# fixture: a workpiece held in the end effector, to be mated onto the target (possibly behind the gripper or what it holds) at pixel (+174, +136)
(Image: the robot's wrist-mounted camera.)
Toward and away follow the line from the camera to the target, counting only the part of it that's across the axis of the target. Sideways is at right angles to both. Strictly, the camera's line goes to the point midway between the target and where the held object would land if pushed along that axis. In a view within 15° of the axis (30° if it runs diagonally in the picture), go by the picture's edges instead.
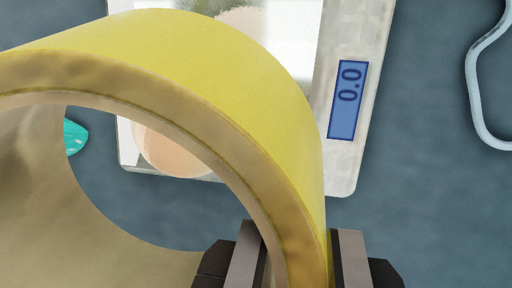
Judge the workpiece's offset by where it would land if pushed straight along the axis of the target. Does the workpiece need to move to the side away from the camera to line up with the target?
No

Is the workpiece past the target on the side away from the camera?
Yes

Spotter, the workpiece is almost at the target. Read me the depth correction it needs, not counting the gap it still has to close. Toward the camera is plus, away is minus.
+3 mm

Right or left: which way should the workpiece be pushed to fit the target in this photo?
It should be pushed to the left.
